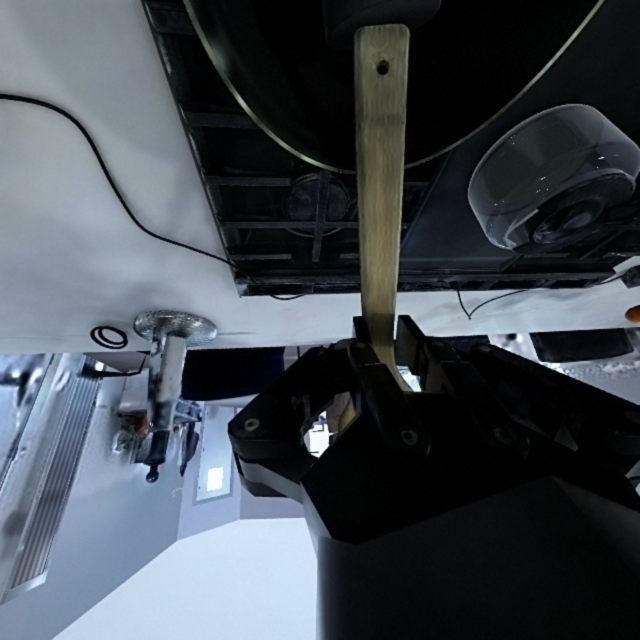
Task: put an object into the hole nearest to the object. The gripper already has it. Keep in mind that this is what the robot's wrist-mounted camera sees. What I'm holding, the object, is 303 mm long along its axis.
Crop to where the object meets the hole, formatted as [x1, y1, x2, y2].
[230, 0, 560, 330]
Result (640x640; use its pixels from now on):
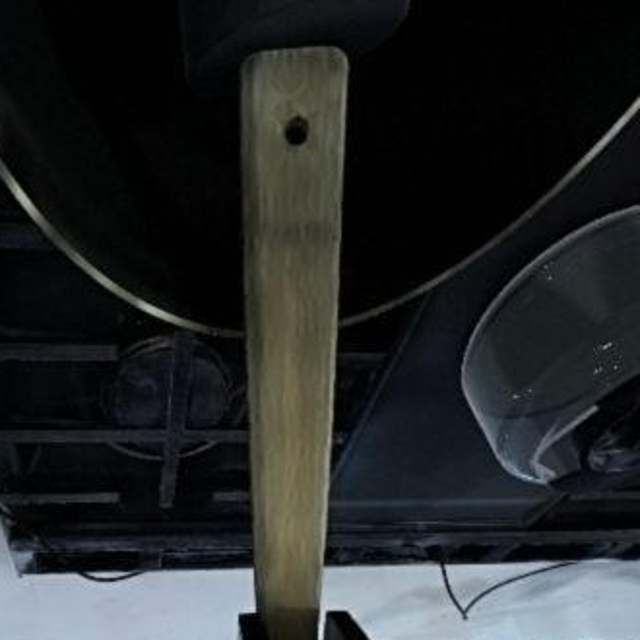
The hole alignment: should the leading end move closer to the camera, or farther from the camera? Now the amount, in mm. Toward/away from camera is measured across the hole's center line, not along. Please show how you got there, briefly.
Leading end at [292, 55], hole at [291, 53]
Gap along the axis ≈ 3.4 mm
Pushed straight in, it lands at [292, 36]
Its miss has a component of 16.9 px closer to the camera
Scale that way ≈ 1.4 px/mm
Offset = 16.9 / 1.4 = 12.1 mm
Final answer: Farther, 12.1 mm
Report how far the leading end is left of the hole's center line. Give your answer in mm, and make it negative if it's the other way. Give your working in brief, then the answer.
Leading end at [292, 55], hole at [291, 53]
Gap along the axis ≈ 3.4 mm
Pushed straight in, it lands at [292, 36]
Its miss has a component of 1.2 px right
Scale that way ≈ 4.0 px/mm
Offset = 1.2 / 4.0 = 0.3 mm
Final answer: -0.3
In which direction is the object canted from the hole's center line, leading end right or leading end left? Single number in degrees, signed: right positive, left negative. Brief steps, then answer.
Leading end at [292, 55]
50 mm back along its center line: [293, 269]
If it were straight, that would be at [299, 282]
The difference has a component of 5.1 px left
At about 3.49 px/mm, that's 5.1 / 3.49 = 1.5 mm
Its rear end leans asin(1.5 / 50) = 2° that way, so its leading end points right
Final answer: 2
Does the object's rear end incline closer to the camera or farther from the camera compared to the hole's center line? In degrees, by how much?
Closer, 21°
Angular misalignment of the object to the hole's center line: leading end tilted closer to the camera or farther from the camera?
Farther
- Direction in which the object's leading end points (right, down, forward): [-0.06, -0.98, -0.21]
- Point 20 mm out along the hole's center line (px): [294, 149]
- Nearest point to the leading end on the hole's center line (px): [292, 71]
